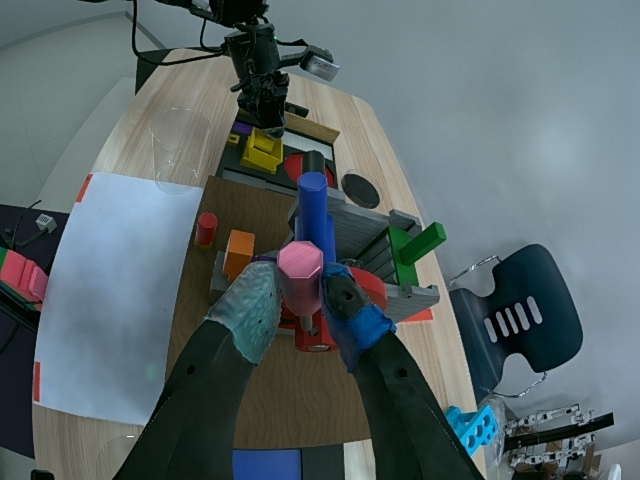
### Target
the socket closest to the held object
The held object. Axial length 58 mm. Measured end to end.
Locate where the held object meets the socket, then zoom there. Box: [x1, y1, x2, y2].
[240, 270, 340, 370]
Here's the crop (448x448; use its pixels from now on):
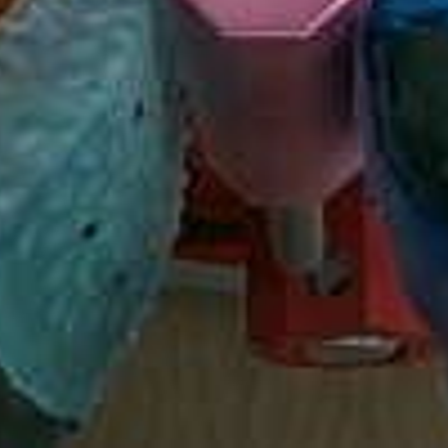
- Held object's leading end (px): (299, 255)
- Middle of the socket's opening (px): (325, 271)
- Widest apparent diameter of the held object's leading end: 45 px
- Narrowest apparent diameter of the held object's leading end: 42 px
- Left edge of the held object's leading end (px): (276, 255)
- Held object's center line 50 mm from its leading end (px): (273, 14)
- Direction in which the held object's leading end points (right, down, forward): [-0.01, 0.59, 0.81]
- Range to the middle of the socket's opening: 13.7 cm
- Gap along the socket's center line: 0.0122 m
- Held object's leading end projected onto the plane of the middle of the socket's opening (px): (326, 284)
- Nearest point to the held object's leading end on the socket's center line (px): (297, 241)
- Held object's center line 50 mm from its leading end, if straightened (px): (109, 48)
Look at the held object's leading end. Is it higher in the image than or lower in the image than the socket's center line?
Lower
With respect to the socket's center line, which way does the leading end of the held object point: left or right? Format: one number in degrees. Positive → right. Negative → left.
-12
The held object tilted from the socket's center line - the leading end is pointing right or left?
Left
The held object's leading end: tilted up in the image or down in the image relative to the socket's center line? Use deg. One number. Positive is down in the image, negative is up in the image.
2
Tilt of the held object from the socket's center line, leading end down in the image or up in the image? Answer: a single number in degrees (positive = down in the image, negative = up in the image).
2
